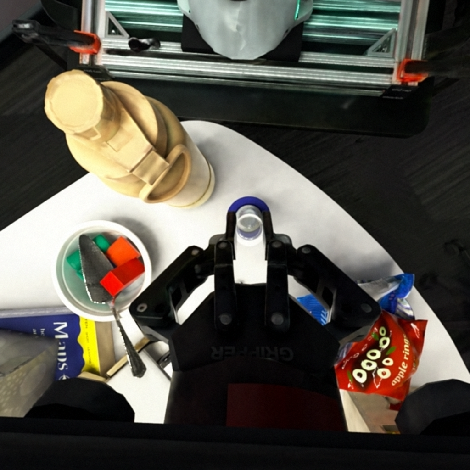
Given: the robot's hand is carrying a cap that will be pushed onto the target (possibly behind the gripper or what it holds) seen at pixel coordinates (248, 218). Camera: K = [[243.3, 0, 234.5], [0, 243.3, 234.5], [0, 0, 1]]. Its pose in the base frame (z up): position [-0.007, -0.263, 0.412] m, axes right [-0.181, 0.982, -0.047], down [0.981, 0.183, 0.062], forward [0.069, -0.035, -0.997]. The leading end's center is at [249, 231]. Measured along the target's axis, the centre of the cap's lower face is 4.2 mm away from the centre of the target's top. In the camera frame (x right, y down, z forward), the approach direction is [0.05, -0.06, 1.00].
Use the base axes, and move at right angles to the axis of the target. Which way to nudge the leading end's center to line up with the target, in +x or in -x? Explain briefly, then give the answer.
Move right ≈ -0.7 mm, along [-0.18, 0.98, 0.00]
Move down in the image ≈ -11.6 mm, along [0.98, 0.18, 0.00]
x: -0.7 × -0.18 + -11.6 × 0.98 = -11.2 mm
Answer: -x
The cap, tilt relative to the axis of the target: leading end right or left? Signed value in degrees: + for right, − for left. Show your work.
Leading end at [249, 231]
30 mm back along its center line: [249, 227]
If it were straight, that would be at [249, 232]
The difference has a component of 0.6 px left
At about 1.29 px/mm, that's 0.6 / 1.29 = 0.5 mm
Its rear end leans asin(0.5 / 30) = 1° that way, so its leading end points right
Answer: 1
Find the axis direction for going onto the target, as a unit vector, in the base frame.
[0.00, 0.00, -1.00]
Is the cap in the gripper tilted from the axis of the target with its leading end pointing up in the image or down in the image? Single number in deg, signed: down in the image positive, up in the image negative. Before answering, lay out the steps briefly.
Leading end at [249, 231]
30 mm back along its center line: [249, 227]
If it were straight, that would be at [249, 232]
The difference has a component of 5.7 px up in the image
At about 1.28 px/mm, that's 5.7 / 1.28 = 4.5 mm
Its rear end leans asin(4.5 / 30) = 9° that way, so its leading end points down in the image
Answer: 9
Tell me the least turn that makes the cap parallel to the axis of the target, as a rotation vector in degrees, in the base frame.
[-2, 8, 0]
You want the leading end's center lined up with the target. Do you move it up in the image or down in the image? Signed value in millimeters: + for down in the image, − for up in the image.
-11.6
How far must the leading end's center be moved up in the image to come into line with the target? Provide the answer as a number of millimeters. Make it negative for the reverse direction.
11.6
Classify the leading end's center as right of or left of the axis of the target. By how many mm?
right, 0.7 mm
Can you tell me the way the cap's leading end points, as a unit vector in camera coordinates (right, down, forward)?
[0.06, 0.09, 0.99]
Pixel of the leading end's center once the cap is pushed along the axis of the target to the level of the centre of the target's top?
[249, 230]
